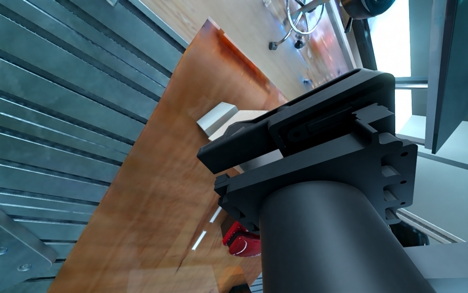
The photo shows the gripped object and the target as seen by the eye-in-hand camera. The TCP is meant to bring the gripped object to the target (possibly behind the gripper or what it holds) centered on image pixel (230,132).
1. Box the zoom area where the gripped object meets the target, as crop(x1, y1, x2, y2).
crop(180, 80, 290, 190)
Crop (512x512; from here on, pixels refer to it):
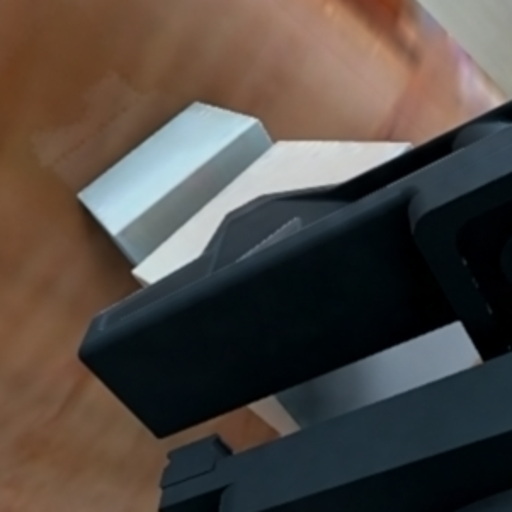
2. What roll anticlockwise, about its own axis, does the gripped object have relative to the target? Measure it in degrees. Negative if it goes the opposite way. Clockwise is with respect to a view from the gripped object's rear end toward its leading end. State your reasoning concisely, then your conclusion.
Across its leading end, its midline runs from (191, 343) to (327, 216)
Matched to the target, that would run from (191, 342) to (327, 217)
So it's rolled about 1° anticlockwise
Final answer: 1
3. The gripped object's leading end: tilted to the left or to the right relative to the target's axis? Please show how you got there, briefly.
Leading end at (261, 278)
10 mm back along its center line: (276, 284)
If it were straight, that would be at (275, 288)
The difference has a component of 1.0 px to the right
At about 3.07 px/mm, that's 1.0 / 3.07 = 0.3 mm
Its rear end leans asin(0.3 / 10) = 2° that way, so its leading end points to the left
Final answer: Left
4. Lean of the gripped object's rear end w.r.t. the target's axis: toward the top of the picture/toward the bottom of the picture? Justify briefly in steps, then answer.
Leading end at (261, 278)
10 mm back along its center line: (276, 284)
If it were straight, that would be at (275, 288)
The difference has a component of 4.2 px toward the top of the picture
At about 3.15 px/mm, that's 4.2 / 3.15 = 1.3 mm
Its rear end leans asin(1.3 / 10) = 7° that way, so its leading end points toward the bottom of the picture
Final answer: Up
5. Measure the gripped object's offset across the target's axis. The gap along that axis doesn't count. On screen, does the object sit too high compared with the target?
No
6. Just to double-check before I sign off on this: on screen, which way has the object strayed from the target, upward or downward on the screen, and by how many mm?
Downward, 3.8 mm
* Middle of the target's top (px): (235, 245)
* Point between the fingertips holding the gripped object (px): (307, 290)
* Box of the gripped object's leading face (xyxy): [130, 140, 369, 405]
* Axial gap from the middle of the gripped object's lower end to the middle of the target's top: 22.3 mm
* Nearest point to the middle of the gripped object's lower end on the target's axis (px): (263, 266)
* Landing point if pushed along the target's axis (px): (232, 256)
